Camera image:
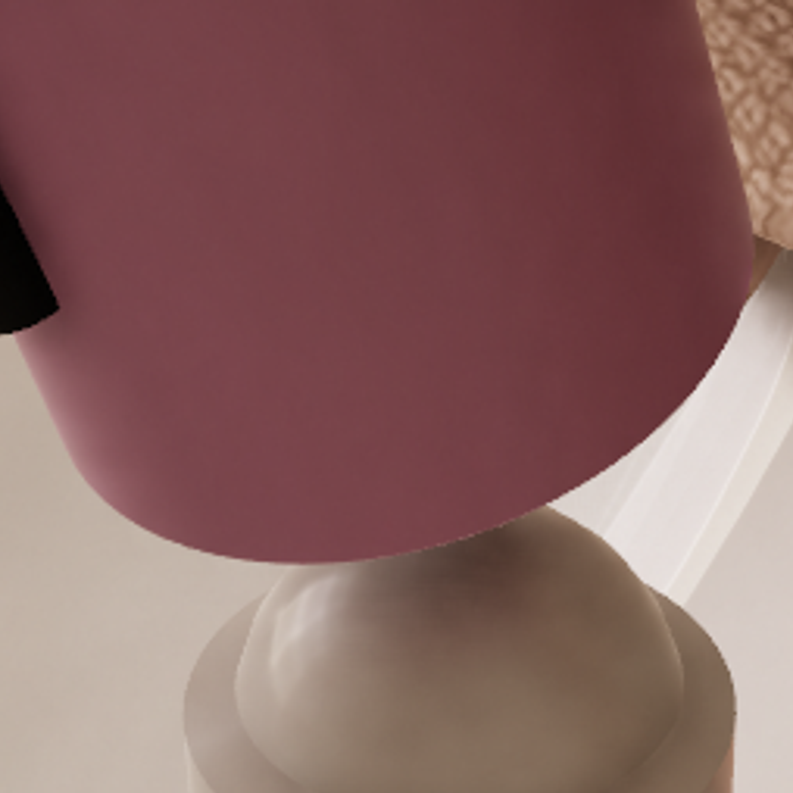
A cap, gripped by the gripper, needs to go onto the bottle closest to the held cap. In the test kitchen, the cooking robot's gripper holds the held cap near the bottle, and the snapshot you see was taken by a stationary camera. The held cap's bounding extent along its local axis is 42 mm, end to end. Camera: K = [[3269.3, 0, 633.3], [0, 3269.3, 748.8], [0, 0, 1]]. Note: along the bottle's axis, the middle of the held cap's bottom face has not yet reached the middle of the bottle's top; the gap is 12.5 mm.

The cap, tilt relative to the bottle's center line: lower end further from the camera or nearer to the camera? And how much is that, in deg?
Further, 8°

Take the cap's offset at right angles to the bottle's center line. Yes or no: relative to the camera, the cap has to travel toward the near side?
Yes

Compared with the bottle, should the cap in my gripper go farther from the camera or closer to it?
It should go closer to the camera.

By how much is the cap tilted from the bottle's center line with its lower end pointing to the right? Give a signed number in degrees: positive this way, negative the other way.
14

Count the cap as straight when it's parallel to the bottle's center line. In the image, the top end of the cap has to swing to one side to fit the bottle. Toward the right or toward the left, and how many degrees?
Toward the right, 14°

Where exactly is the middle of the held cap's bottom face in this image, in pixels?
(401, 308)

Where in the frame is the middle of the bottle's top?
(457, 530)

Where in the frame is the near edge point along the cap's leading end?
(418, 555)

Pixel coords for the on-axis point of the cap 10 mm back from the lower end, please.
(345, 153)

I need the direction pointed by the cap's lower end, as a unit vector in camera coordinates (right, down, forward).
[0.22, 0.65, 0.72]

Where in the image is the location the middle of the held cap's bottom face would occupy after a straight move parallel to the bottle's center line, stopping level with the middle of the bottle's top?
(407, 510)

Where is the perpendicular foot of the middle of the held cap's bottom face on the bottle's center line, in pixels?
(454, 327)

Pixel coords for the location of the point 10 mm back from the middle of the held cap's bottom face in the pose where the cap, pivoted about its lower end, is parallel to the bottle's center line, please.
(395, 131)
